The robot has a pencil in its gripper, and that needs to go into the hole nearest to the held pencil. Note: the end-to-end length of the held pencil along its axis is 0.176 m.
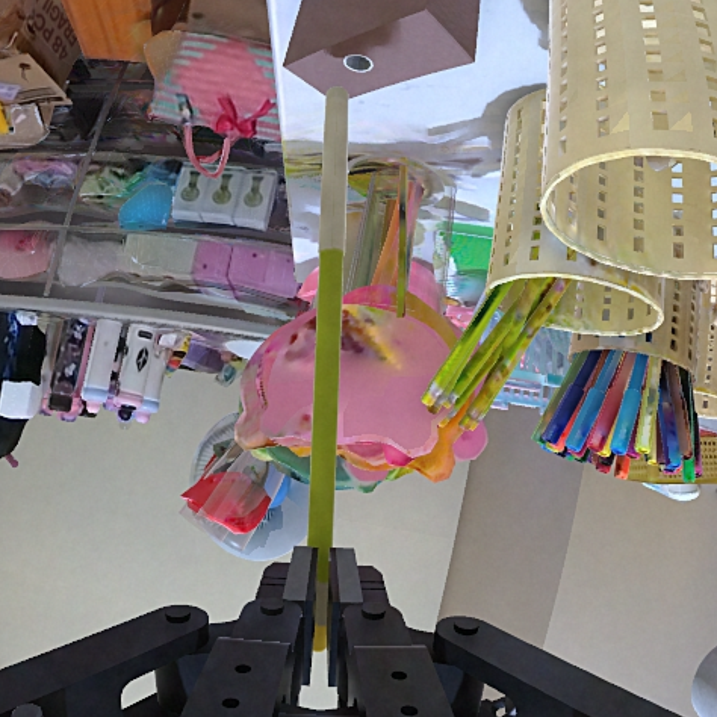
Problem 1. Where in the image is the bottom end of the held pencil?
[337, 90]
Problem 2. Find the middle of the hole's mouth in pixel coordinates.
[358, 63]
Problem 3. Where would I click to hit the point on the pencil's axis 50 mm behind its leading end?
[333, 215]
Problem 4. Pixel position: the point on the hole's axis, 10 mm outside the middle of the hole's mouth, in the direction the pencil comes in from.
[353, 83]
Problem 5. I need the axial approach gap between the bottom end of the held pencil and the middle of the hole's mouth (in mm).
18.8 mm
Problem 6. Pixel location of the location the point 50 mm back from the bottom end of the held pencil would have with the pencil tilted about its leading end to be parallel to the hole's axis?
[310, 218]
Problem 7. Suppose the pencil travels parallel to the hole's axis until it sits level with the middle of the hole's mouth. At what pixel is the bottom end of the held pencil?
[346, 51]
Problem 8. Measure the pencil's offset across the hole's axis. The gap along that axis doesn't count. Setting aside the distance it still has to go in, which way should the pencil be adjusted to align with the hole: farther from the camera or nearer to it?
Farther
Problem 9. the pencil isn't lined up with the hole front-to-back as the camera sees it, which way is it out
forward, toward the camera
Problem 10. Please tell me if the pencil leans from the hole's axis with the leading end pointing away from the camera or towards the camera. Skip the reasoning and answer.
Away
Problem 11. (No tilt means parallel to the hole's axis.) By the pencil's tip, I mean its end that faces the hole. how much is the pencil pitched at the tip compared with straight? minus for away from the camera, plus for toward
-5°
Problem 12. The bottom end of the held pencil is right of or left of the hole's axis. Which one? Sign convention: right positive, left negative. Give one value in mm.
-4.9
